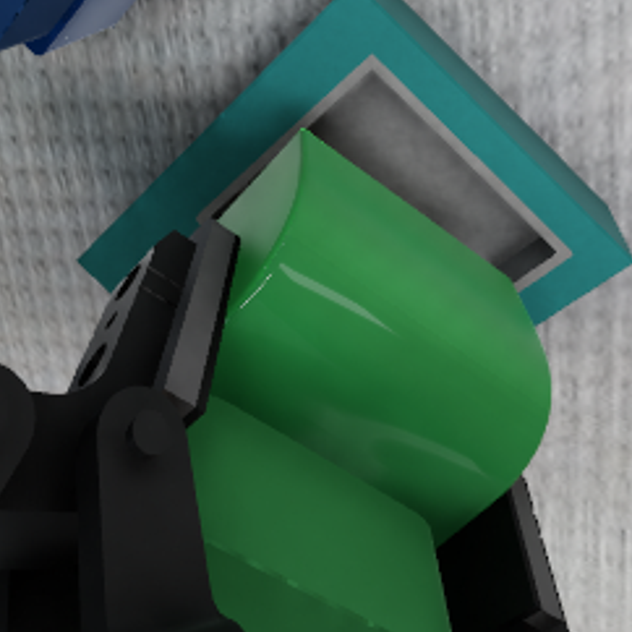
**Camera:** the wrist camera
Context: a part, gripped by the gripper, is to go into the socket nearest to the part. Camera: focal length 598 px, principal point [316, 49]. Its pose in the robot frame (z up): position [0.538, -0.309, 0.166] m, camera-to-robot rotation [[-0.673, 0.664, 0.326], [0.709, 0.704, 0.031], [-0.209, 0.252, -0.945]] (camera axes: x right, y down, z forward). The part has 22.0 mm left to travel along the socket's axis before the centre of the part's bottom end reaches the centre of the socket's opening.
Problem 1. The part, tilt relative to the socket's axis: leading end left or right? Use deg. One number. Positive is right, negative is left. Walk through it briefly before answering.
Leading end at [320, 301]
50 mm back along its center line: [336, 535]
If it were straight, that would be at [254, 515]
The difference has a component of 84.6 px right
At about 6.75 px/mm, that's 84.6 / 6.75 = 12.5 mm
Its tail end leans asin(12.5 / 50) = 14° that way, so its leading end points left
Answer: -14

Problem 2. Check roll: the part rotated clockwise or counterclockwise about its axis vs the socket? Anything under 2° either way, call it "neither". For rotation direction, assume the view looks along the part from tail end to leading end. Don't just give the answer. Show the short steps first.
Across its leading end, its midline runs from [209, 228] to [421, 367]
Matched to the socket, that would run from [215, 222] to [415, 372]
So it's rolled about 4° counterclockwise
Answer: counterclockwise

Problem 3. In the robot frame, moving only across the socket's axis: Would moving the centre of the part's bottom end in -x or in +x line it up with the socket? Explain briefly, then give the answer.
Move right ≈ 7.8 mm, along [-0.52, 0.85, 0.00]
Move away from the camera ≈ -6.6 mm, along [0.85, 0.52, 0.00]
x: 7.8 × -0.52 + -6.6 × 0.85 = -9.7 mm
Answer: -x

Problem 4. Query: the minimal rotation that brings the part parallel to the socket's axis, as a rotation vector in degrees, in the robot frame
[12, 8, 0]

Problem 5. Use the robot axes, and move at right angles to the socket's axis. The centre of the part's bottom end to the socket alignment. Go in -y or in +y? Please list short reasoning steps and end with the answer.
Move right ≈ 7.8 mm, along [-0.52, 0.85, 0.00]
Move away from the camera ≈ -6.6 mm, along [0.85, 0.52, 0.00]
y: 7.8 × 0.85 + -6.6 × 0.52 = 3.2 mm
Answer: +y

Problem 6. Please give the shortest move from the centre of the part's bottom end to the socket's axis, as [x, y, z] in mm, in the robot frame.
[-9.6, 3.2, 0.0]

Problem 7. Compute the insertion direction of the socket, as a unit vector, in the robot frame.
[0.00, 0.00, -1.00]

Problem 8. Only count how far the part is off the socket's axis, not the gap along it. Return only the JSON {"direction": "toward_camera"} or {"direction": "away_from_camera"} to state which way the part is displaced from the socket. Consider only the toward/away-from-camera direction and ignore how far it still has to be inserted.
{"direction": "away_from_camera"}

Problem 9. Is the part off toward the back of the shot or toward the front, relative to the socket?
Toward the back

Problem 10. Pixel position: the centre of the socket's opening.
[371, 235]

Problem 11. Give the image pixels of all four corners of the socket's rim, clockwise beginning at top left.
[206, 219], [371, 66], [558, 252], [372, 380]

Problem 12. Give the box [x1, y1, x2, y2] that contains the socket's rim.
[206, 66, 558, 380]

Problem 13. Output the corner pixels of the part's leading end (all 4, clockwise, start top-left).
[301, 124], [513, 281], [336, 445], [127, 321]

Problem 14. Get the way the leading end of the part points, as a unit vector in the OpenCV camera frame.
[-0.04, -0.31, 0.95]

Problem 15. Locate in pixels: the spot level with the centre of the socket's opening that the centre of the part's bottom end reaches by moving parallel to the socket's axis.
[337, 247]
